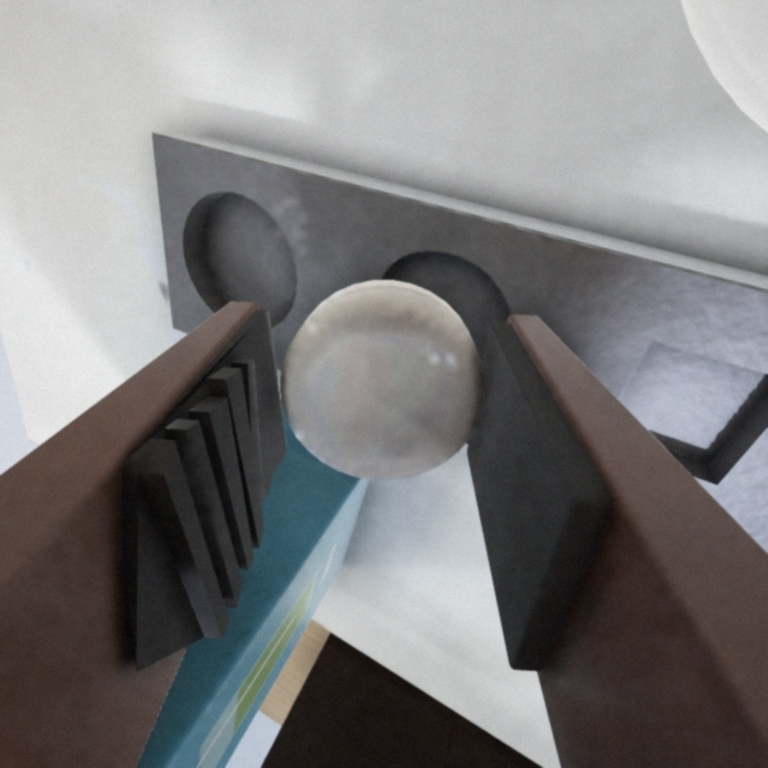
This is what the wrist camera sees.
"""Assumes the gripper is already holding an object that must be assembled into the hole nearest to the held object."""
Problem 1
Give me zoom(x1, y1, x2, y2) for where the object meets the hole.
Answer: zoom(250, 180, 650, 580)
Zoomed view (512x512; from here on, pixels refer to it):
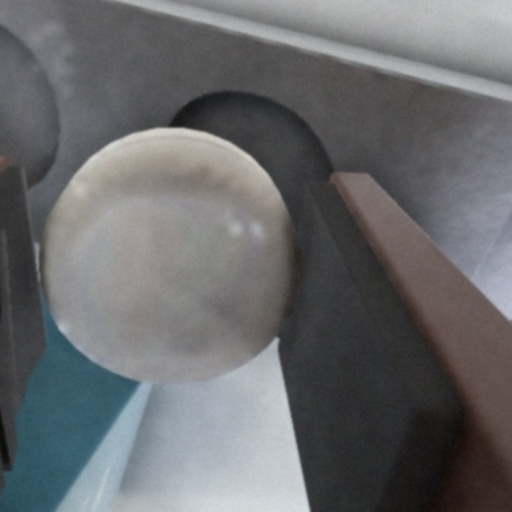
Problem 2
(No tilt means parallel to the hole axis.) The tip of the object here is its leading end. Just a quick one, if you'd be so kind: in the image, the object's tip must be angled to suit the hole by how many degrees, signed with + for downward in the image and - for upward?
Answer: -5°
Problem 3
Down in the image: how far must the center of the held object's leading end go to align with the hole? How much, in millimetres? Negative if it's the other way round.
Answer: 3.1
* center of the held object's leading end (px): [171, 244]
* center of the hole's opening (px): [232, 193]
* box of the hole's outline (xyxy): [142, 91, 336, 281]
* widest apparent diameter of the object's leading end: 231 px
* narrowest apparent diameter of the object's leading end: 215 px
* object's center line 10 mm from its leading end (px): [169, 275]
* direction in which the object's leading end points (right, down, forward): [0.03, -0.40, 0.91]
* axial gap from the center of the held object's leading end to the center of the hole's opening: 29.1 mm
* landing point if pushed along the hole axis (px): [231, 177]
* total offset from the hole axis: 3.1 mm
